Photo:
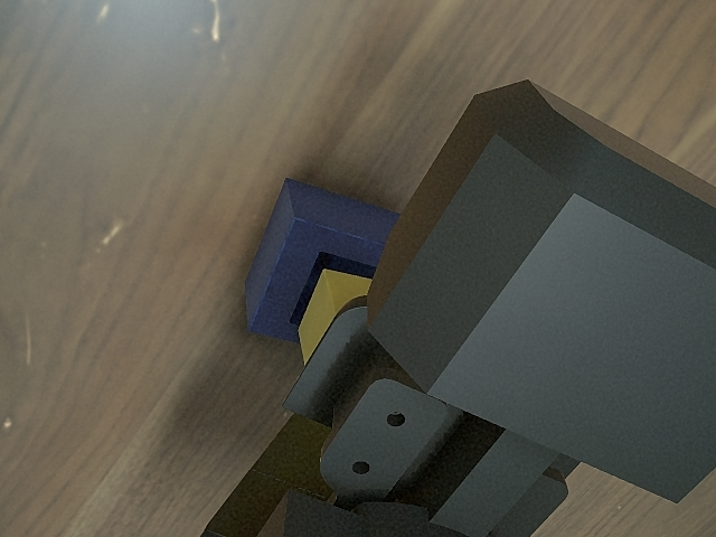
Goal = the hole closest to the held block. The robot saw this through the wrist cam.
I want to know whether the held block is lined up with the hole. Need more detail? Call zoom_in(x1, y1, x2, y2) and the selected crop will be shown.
zoom_in(250, 210, 430, 390)
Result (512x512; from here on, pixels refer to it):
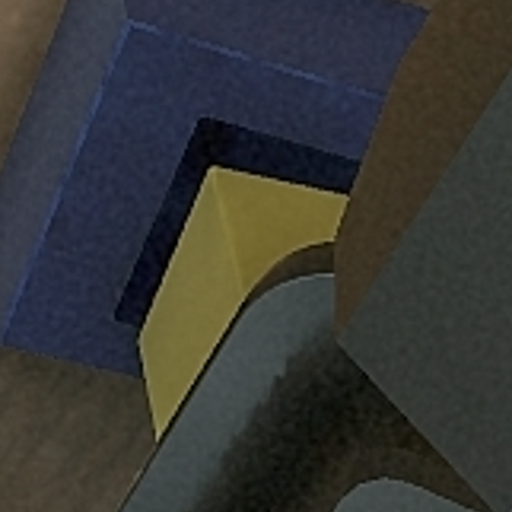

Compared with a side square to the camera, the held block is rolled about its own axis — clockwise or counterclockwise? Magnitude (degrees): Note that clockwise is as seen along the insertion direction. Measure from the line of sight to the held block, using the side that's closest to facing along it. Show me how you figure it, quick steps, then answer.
Across its leading end, its midline runs from (171, 253) to (373, 294)
Square to the camera, that would run from (169, 305) to (380, 243)
So it's rolled about 34° clockwise
Answer: Clockwise, 34 degrees

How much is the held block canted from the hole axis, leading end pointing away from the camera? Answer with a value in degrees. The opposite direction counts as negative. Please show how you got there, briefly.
If it were straight, the held block would be seen about 35° from end-on
It's seen about 38° from end-on
Its tail end leans 38 - 35 = 3° farther from the camera, so its leading end points closer to the camera
Answer: -3

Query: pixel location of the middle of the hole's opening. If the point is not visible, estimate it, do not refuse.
(269, 250)

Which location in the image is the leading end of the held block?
(274, 274)

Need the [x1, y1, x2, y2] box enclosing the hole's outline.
[111, 114, 429, 374]

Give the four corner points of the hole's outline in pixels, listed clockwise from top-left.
(200, 114), (429, 180), (332, 374), (111, 320)

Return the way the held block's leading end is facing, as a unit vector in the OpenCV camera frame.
[-0.19, -0.55, 0.82]

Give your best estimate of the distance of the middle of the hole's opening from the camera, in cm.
22.6 cm

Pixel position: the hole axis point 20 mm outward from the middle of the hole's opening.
(298, 352)

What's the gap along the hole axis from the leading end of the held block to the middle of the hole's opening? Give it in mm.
4.7 mm

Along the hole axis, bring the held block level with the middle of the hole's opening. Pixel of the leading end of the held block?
(268, 251)

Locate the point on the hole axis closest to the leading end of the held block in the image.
(275, 273)
